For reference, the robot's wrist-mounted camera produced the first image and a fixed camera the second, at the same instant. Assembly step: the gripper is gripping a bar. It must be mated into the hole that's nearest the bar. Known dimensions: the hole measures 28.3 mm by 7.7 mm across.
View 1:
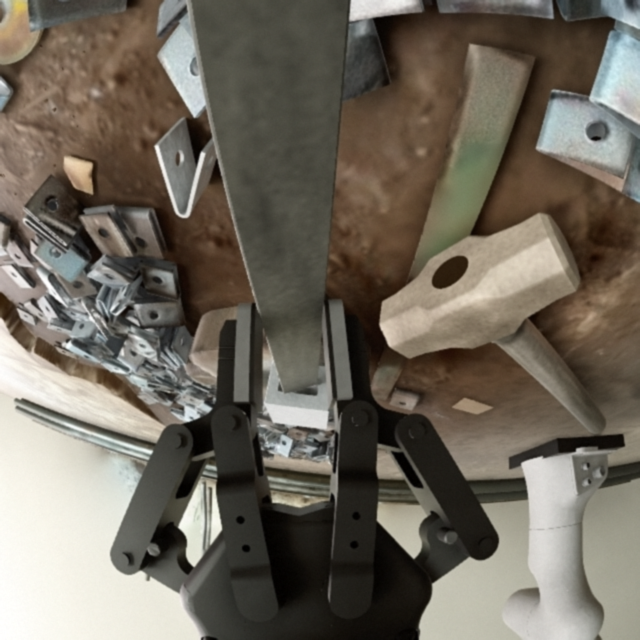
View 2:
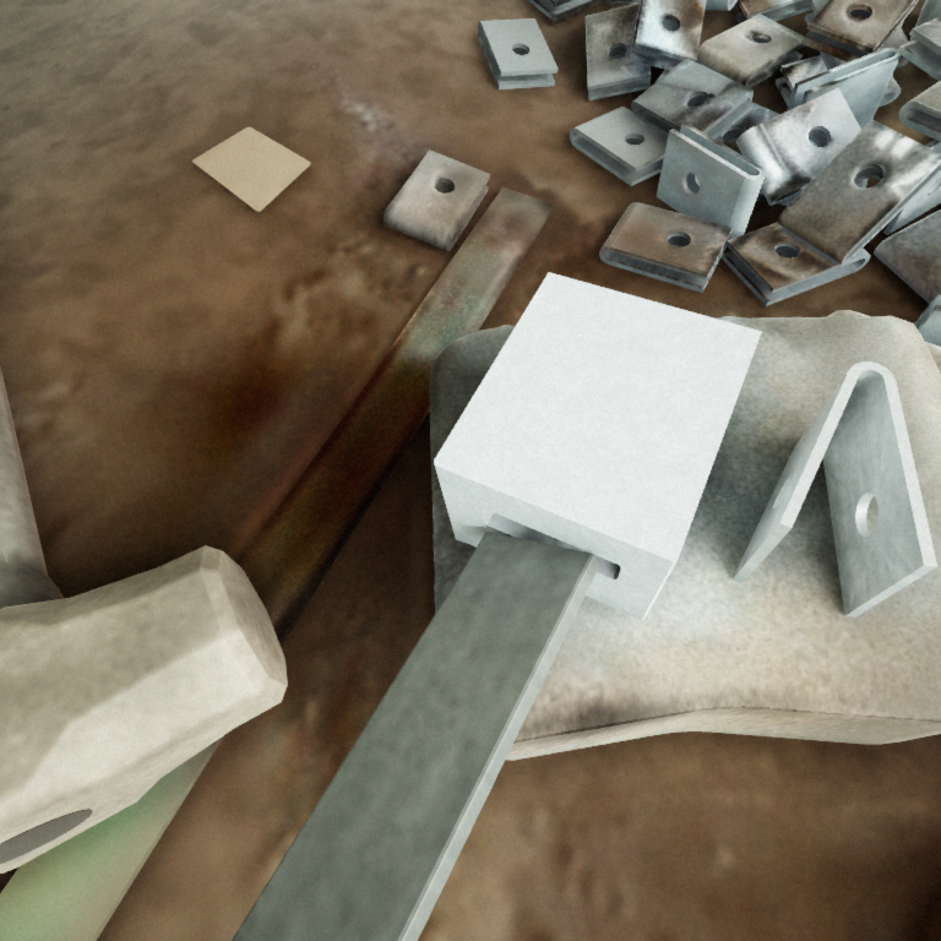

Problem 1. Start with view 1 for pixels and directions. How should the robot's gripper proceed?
Swing the bar's back end 7° further from the camera, pivoting on its leading end. Turn it 24° clockwise, as seen from its back end. Shift the bar 1.5 mm to the left. Then slide it straight in.

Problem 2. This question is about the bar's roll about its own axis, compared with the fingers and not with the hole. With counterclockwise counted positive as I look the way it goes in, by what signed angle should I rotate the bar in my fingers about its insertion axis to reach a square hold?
-14°

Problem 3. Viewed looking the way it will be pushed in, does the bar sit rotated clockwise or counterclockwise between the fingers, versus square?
counterclockwise
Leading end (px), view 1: (300, 386)
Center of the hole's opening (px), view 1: (298, 388)
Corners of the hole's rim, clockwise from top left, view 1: (279, 381), (318, 385), (317, 396), (277, 391)
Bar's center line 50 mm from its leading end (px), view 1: (297, 365)
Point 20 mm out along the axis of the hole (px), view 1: (296, 377)
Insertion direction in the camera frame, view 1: [-0.01, 0.53, 0.85]
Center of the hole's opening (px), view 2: (548, 543)
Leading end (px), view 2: (540, 546)
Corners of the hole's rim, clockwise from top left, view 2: (480, 507), (621, 566), (616, 580), (483, 523)
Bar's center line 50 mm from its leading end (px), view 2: (397, 803)
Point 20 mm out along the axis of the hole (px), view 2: (503, 638)
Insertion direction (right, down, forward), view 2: [0.45, -0.79, 0.41]
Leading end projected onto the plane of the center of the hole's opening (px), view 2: (542, 543)
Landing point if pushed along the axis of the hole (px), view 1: (300, 387)

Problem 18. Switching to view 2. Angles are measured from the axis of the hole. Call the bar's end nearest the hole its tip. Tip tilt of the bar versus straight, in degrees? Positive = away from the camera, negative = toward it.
+6°
